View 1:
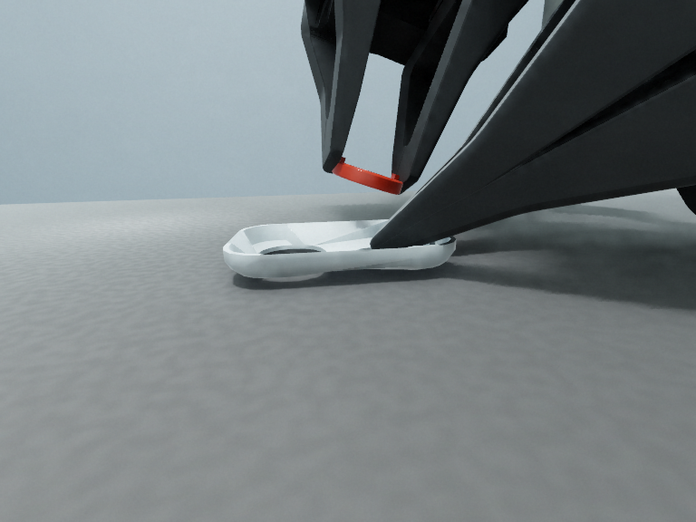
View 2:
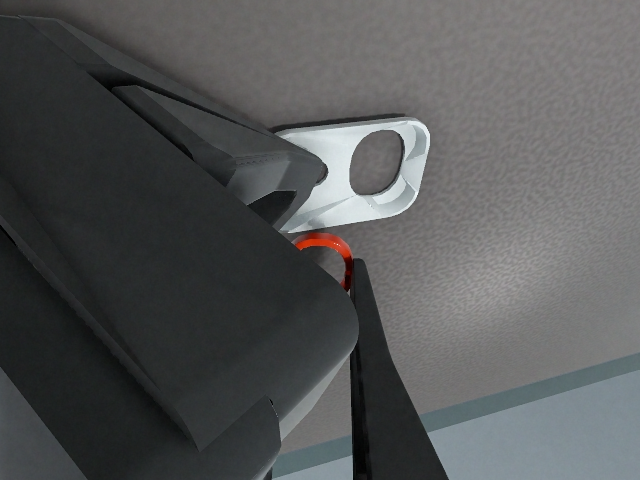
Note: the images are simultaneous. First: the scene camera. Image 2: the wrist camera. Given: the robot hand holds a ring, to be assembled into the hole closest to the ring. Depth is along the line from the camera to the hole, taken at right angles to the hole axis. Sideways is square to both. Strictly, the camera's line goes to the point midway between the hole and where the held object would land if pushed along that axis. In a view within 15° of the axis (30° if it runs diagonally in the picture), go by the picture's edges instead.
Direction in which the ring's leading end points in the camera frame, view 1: [-0.30, 0.92, 0.27]
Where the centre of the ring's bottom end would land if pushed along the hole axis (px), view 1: [364, 218]
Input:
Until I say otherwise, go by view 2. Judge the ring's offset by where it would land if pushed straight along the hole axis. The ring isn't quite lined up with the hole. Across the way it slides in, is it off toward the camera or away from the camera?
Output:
away
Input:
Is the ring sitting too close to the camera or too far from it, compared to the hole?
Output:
Too far
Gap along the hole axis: 11.3 mm
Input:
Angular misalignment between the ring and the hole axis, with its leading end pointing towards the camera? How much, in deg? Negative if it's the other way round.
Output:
-10
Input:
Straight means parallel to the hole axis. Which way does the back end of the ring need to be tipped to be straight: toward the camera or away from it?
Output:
The back end needs to be tipped away from the camera.
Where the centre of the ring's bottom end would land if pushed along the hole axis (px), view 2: [309, 242]
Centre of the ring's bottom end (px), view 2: [318, 265]
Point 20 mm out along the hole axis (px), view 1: [336, 152]
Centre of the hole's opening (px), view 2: [345, 179]
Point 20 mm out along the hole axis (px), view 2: [368, 220]
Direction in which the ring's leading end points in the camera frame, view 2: [0.03, -0.64, 0.76]
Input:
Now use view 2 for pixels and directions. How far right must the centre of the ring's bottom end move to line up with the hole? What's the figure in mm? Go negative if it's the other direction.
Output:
+19.2
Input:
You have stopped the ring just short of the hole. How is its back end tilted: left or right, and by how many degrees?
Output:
Left, 16°
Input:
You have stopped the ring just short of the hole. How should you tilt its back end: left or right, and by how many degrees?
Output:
Right, 16°
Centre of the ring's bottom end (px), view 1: [364, 183]
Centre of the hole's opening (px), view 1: [339, 234]
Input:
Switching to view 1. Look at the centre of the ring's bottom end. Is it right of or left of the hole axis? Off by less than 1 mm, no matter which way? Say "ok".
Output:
Right
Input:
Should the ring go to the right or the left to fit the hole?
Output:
It should go to the left.
